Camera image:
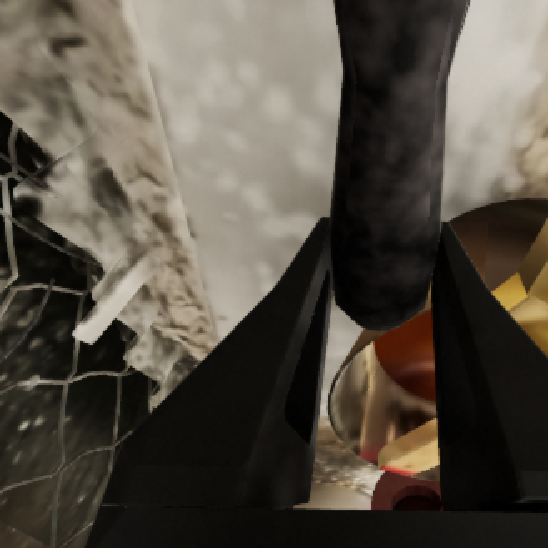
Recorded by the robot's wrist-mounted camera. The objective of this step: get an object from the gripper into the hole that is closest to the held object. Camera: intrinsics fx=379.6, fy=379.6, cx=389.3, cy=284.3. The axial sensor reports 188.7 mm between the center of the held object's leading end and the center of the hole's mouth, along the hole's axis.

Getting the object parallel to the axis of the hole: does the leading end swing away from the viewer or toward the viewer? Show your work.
If it were straight, the object would be seen about 42° from end-on
It's seen about 38° from end-on
Its back end leans 42 - 38 = 4° toward the viewer, so its leading end points away from the viewer
Final answer: toward
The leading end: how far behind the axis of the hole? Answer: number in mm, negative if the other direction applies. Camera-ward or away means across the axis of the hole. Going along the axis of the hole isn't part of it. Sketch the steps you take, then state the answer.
Leading end at [379, 320], hole at [416, 503]
Gap along the axis ≈ 188.7 mm
Pushed straight in, it lands at [399, 500]
Its miss has a component of 4.0 px away from the viewer
Scale that way ≈ 1.58 px/mm
Offset = 4.0 / 1.58 = 2.5 mm
Final answer: 2.5
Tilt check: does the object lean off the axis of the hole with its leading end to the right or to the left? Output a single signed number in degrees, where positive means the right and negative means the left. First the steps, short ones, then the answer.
Leading end at [379, 320]
50 mm back along its center line: [388, 204]
If it were straight, that would be at [365, 198]
The difference has a component of 22.3 px to the right
At about 3.68 px/mm, that's 22.3 / 3.68 = 6.1 mm
Its back end leans asin(6.1 / 50) = 7° that way, so its leading end points to the left
Final answer: -7
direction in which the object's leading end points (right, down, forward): [-0.07, 0.69, 0.72]
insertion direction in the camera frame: [0.06, 0.73, 0.68]
